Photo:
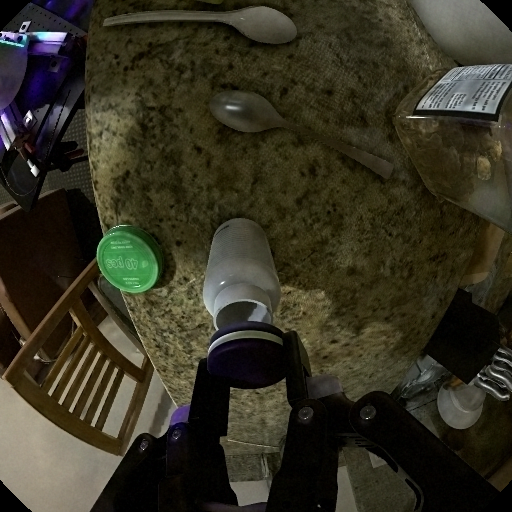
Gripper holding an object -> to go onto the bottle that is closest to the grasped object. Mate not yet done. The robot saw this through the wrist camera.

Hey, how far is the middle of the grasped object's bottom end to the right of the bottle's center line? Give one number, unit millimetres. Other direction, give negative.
2
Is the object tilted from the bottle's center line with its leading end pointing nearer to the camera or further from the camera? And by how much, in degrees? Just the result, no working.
nearer, 1°
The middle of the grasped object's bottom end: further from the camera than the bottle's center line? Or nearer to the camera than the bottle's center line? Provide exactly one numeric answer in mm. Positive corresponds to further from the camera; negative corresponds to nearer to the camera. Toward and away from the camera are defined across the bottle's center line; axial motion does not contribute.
0
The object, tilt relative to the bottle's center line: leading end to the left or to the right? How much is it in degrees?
right, 2°
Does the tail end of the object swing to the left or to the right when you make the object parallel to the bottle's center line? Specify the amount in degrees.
right, 2°
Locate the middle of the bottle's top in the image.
(243,322)
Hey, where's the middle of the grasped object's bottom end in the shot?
(249,347)
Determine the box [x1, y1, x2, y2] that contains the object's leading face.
[209, 320, 288, 368]
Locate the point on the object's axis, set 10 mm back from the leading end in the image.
(249,363)
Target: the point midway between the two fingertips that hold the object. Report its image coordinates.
(252,356)
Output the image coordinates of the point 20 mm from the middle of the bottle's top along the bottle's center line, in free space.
(244,349)
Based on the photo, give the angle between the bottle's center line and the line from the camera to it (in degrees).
45°
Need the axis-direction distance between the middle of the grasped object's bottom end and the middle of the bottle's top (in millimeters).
19 mm
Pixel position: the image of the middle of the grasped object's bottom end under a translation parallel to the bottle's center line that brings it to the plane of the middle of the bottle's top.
(247,321)
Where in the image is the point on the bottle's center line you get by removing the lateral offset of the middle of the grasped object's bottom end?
(244,348)
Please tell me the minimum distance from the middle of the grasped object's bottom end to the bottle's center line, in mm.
2 mm
